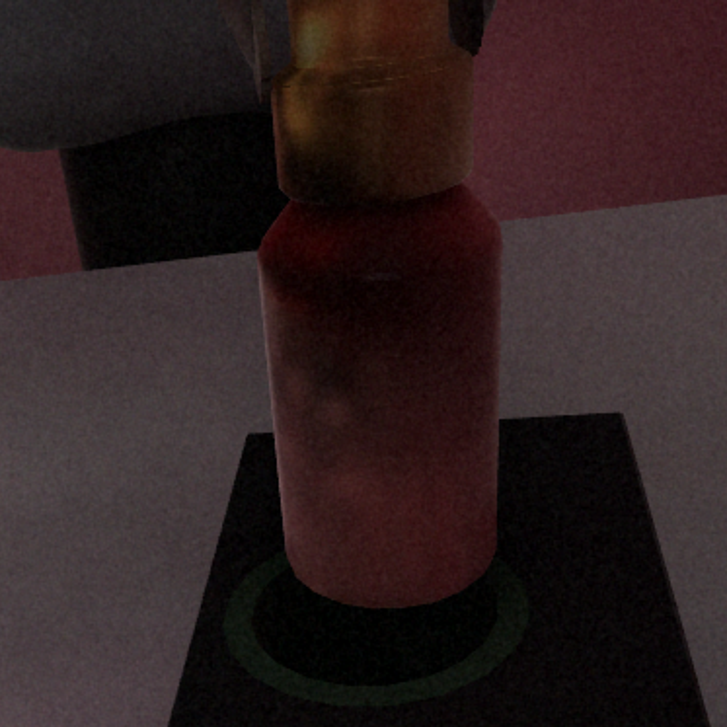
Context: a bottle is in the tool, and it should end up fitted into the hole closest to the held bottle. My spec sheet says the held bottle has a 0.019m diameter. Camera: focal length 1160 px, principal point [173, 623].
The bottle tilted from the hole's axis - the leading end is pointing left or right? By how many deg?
Left, 1 degree
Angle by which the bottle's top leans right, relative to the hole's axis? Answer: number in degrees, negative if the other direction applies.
1
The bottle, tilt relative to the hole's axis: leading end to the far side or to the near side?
Near side
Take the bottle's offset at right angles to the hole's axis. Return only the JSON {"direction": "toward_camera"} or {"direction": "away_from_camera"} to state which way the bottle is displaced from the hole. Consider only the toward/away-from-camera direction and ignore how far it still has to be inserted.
{"direction": "away_from_camera"}
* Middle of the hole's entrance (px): [372, 608]
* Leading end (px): [390, 563]
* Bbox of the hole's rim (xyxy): [252, 541, 497, 685]
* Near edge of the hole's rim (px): [376, 686]
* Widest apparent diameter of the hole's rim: 246 px
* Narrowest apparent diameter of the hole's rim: 143 px
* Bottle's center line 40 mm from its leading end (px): [373, 103]
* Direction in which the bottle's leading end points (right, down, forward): [0.14, 0.82, 0.55]
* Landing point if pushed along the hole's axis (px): [391, 580]
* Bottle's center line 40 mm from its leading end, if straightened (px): [364, 107]
